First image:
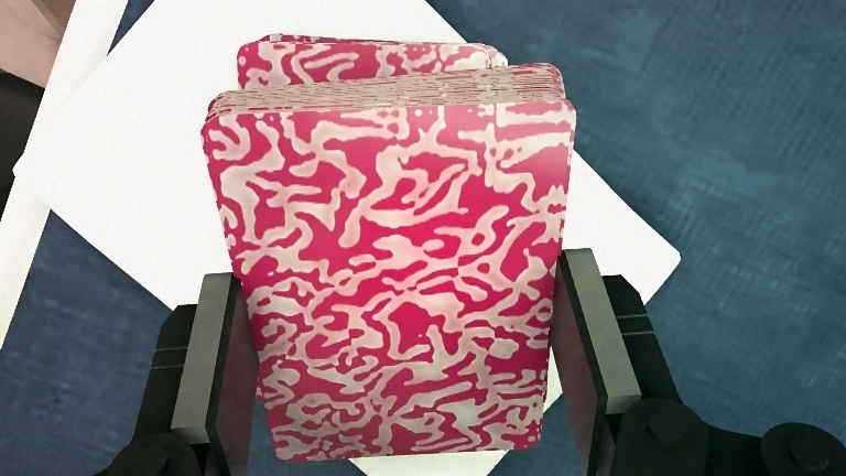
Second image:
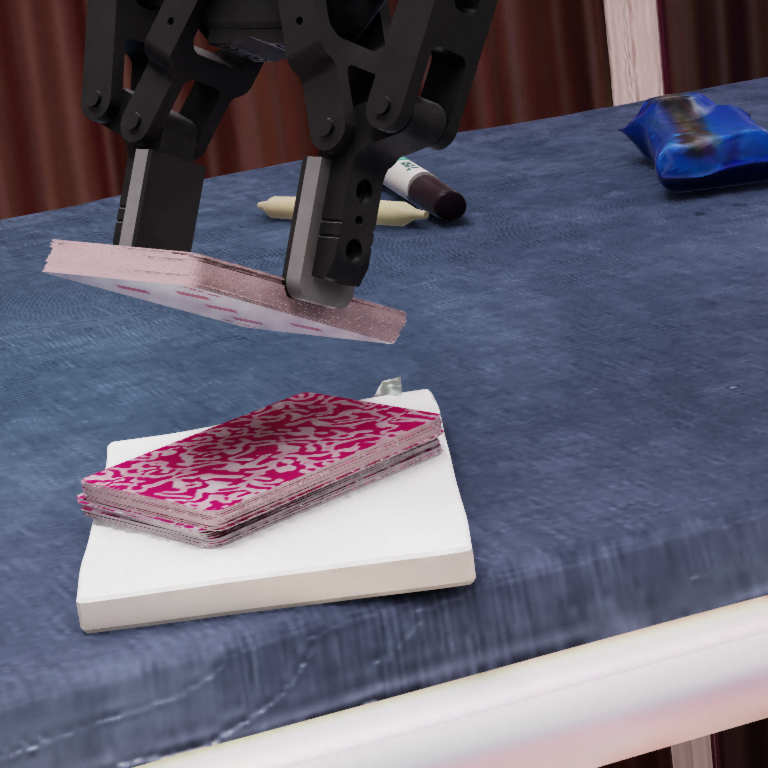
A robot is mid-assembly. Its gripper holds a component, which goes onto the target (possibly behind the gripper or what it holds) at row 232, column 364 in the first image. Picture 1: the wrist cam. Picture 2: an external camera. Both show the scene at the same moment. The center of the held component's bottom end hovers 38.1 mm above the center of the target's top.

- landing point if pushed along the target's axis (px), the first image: (400, 229)
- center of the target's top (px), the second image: (263, 445)
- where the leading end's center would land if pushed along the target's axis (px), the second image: (240, 442)
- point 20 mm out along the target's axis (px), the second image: (254, 376)
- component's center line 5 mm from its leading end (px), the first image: (405, 292)
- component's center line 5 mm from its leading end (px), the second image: (225, 292)
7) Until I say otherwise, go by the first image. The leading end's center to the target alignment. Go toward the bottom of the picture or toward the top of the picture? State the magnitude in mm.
down, 0.7 mm
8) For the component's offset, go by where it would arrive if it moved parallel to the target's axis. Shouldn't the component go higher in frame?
No
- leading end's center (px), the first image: (404, 275)
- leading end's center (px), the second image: (222, 310)
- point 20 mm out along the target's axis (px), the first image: (362, 254)
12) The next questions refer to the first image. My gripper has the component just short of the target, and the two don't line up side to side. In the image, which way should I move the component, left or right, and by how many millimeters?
Left, 8.6 mm
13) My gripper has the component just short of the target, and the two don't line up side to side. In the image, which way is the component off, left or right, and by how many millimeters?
Right, 8.6 mm
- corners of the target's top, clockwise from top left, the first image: (234, 41), (492, 45), (479, 401), (247, 402)
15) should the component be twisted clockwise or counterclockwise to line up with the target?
clockwise
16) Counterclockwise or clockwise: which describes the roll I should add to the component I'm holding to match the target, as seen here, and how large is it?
Clockwise, 5.7°.
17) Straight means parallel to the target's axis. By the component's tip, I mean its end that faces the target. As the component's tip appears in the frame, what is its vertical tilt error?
Tip tilted up
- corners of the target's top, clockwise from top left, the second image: (74, 477), (304, 391), (447, 414), (215, 508)
